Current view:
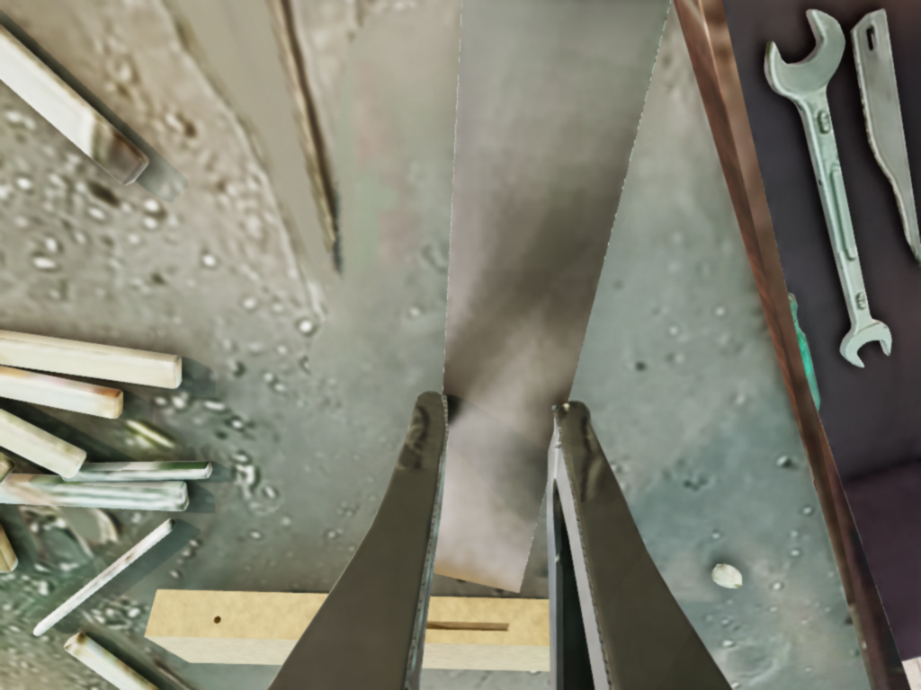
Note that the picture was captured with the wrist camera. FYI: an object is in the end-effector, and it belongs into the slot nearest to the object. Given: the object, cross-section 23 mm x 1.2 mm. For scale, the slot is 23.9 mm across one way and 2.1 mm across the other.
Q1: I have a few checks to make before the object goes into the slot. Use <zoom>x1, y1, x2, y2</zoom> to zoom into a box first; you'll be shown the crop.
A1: <zoom>380, 380, 670, 670</zoom>
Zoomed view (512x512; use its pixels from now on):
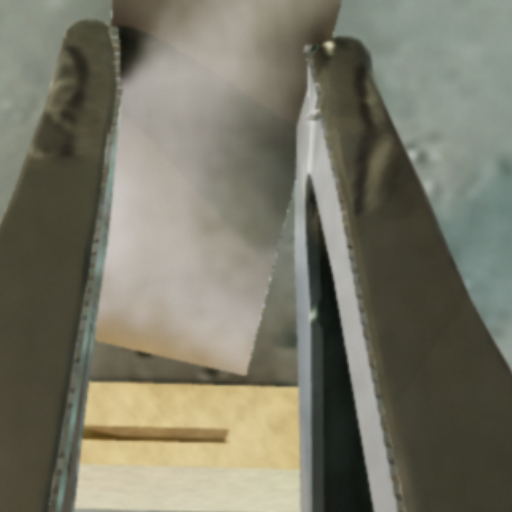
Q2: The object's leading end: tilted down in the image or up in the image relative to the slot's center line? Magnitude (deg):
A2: 10.2° down
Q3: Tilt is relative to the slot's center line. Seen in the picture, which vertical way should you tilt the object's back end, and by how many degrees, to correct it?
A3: Down, 10.2°
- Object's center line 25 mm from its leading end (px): (183, 270)
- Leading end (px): (170, 355)
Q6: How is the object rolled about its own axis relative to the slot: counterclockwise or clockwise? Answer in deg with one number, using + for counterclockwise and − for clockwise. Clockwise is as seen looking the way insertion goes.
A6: -11.7
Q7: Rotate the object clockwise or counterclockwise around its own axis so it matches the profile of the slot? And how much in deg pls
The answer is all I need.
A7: 11.7° counterclockwise
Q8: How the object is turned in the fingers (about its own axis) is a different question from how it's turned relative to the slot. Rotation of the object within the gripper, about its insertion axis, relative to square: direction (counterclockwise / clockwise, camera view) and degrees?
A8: clockwise, 9.5°
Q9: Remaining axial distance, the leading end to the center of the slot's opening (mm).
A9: Unclear from nearly end-on: probably 1 to 21 mm. A side view would settle it.
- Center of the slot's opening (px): (151, 434)
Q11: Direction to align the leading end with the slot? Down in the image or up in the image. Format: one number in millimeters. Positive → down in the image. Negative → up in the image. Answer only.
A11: 9.2
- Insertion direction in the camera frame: [-0.03, 0.57, 0.82]
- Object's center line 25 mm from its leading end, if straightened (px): (179, 302)
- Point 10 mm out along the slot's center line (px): (154, 418)
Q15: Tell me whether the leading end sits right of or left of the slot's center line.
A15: Right
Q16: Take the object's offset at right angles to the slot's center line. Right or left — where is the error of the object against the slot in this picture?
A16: Right
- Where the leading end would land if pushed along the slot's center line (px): (167, 371)
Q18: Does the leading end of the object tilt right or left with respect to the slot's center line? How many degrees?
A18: 1.4° left
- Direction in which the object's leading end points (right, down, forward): [-0.05, 0.71, 0.70]
